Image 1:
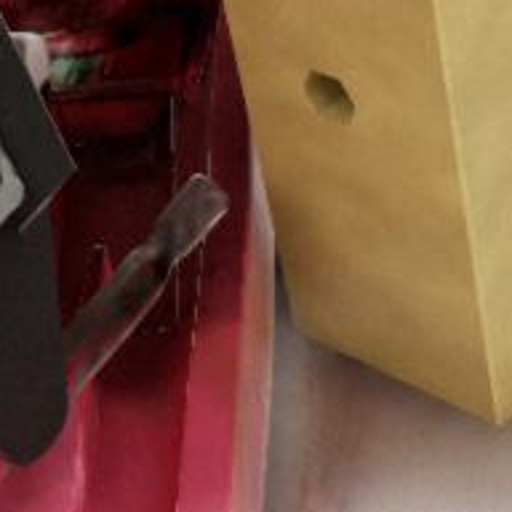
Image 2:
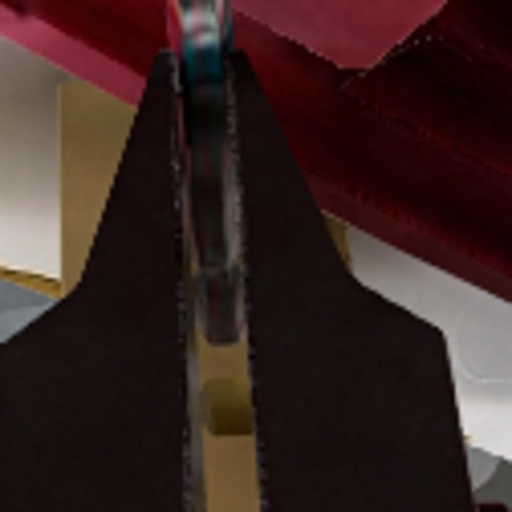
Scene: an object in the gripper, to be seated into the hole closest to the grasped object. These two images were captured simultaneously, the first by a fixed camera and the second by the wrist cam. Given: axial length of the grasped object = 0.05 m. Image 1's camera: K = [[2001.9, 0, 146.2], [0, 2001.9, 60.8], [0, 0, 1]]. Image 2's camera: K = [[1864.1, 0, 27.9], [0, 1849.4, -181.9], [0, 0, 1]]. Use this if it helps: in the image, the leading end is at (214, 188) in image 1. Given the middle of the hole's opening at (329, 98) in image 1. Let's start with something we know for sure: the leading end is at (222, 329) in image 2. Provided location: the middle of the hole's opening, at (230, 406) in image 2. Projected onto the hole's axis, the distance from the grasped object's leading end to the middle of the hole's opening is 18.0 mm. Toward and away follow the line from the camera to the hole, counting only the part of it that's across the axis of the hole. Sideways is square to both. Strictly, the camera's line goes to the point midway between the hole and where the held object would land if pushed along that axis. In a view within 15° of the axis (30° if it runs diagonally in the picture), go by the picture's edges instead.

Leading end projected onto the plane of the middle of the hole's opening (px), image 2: (230, 410)
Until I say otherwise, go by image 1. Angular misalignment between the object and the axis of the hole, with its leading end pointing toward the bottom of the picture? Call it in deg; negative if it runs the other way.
-9
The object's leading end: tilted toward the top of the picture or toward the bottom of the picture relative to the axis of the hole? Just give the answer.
Up
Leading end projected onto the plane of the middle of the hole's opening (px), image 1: (328, 94)
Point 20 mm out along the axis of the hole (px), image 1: (201, 203)
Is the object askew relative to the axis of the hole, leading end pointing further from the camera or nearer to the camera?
Nearer
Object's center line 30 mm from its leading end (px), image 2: (208, 88)
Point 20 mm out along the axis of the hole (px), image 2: (221, 314)
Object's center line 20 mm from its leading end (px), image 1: (86, 336)
